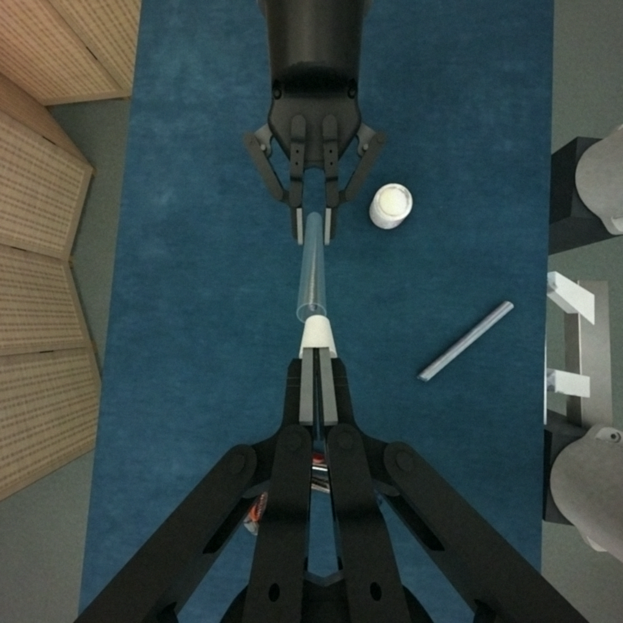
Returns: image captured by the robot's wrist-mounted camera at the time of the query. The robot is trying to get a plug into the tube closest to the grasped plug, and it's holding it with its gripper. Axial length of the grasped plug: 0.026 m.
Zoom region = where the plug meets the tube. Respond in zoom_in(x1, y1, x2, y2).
zoom_in(270, 270, 370, 370)
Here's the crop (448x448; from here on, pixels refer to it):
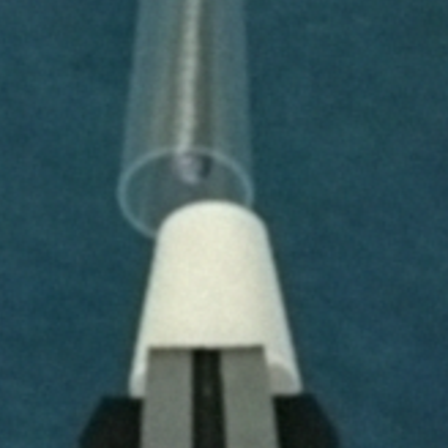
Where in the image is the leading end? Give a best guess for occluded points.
(212, 235)
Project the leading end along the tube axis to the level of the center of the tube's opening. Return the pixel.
(211, 178)
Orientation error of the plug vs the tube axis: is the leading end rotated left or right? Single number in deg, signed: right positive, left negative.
-0.4
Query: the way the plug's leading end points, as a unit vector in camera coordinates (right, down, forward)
[0.01, -0.72, 0.69]
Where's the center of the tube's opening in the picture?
(185, 199)
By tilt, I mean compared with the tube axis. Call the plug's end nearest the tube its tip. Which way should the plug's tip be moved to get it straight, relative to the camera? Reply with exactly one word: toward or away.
away
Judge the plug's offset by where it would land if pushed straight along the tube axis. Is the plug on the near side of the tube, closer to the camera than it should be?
Yes
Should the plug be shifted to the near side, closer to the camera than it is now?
No
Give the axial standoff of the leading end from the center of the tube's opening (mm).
12.2 mm
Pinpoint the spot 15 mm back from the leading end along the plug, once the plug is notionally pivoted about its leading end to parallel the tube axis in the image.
(213, 316)
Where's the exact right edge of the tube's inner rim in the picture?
(245, 199)
